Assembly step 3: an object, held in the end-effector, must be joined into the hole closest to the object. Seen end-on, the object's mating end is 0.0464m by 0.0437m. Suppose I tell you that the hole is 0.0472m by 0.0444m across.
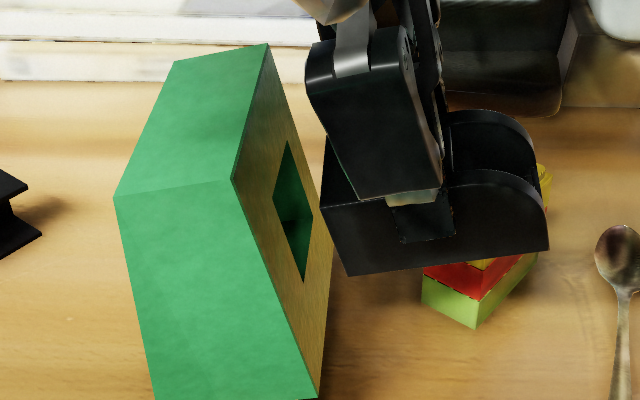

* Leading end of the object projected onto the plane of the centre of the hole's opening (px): [294, 210]

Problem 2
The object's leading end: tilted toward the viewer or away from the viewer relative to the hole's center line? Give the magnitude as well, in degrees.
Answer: Away, 1°

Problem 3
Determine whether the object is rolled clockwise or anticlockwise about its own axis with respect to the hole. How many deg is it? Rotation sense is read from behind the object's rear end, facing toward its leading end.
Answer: Anticlockwise, 10°
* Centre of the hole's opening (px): [294, 208]
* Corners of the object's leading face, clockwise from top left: [324, 129], [349, 199], [346, 278], [318, 209]
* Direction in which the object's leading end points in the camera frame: [-0.96, 0.13, 0.23]

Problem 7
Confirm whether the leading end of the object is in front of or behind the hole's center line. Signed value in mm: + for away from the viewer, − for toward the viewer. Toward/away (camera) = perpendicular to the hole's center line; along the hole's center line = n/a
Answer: 0

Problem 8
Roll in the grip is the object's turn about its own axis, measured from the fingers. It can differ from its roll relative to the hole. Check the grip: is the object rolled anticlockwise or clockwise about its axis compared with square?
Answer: Anticlockwise
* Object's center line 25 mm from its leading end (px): [395, 196]
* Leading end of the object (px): [335, 204]
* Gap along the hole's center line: 18 mm
